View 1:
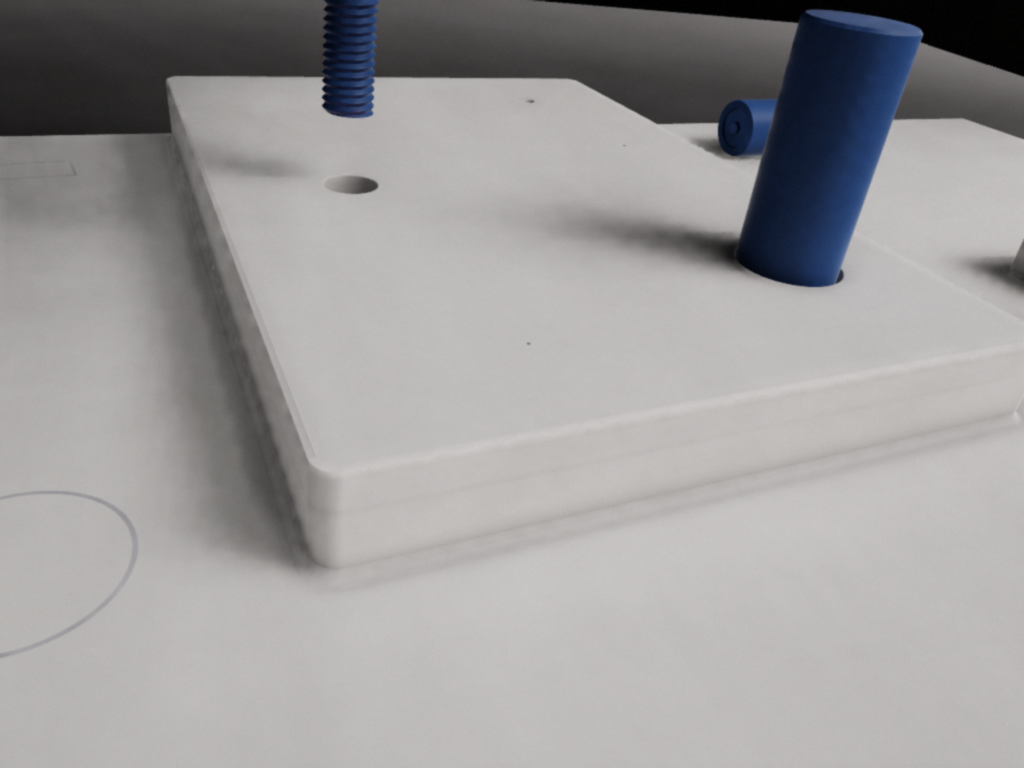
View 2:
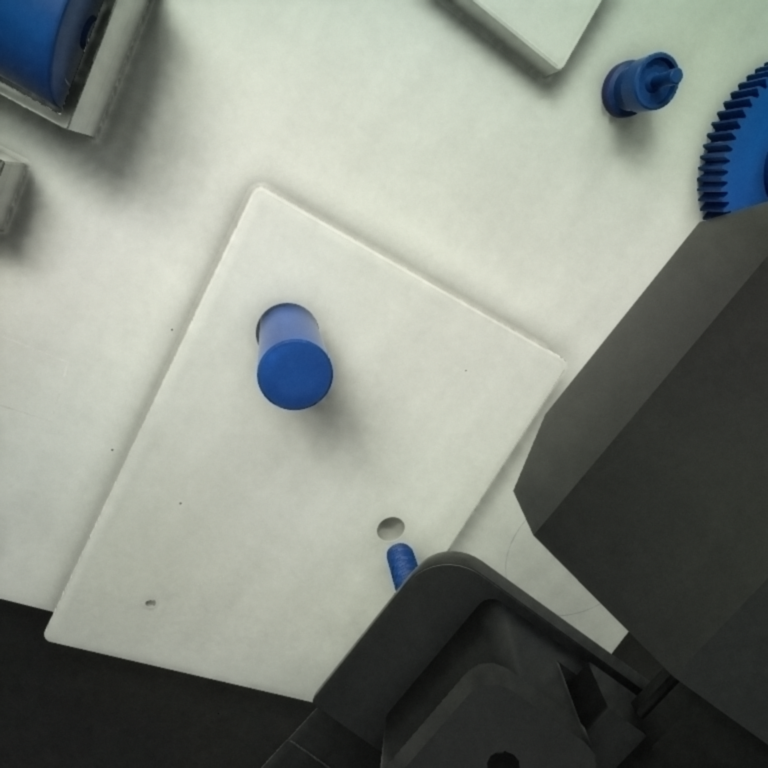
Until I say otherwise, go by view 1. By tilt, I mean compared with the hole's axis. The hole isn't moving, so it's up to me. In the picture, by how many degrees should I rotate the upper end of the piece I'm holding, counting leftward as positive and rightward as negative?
2°
